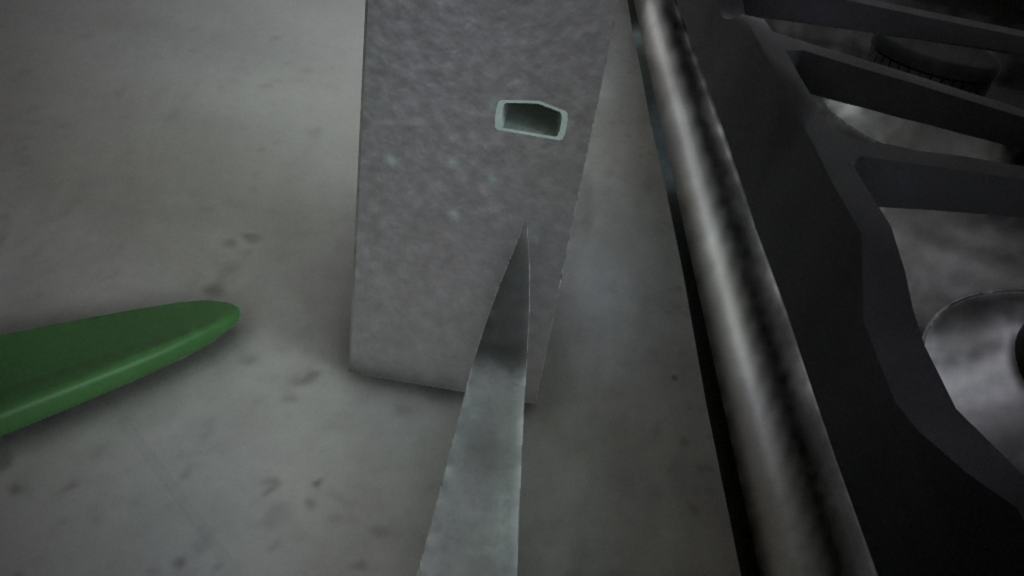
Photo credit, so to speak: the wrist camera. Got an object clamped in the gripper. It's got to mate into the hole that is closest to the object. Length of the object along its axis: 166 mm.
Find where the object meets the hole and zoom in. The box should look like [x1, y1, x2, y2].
[380, 50, 670, 340]
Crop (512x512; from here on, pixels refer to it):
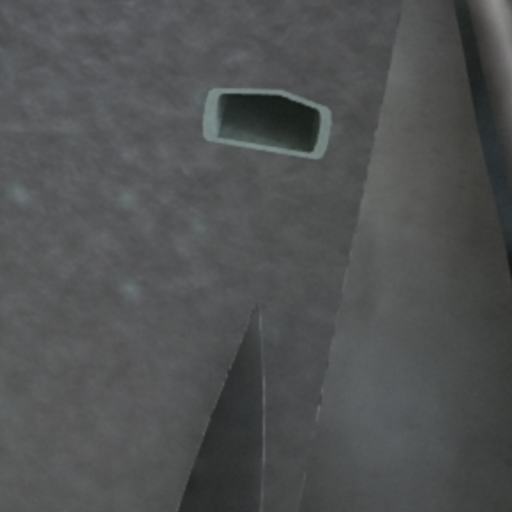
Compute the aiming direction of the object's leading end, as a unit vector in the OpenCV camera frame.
[0.09, -0.57, 0.82]
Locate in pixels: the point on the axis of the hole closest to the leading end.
[245, 232]
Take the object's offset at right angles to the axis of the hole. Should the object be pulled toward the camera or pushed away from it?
pulled
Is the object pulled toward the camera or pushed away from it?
pushed
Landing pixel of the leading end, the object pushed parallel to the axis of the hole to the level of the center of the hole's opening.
[277, 185]
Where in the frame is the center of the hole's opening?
[267, 119]
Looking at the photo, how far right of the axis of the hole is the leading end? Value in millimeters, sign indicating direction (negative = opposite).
2
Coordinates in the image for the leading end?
[257, 305]
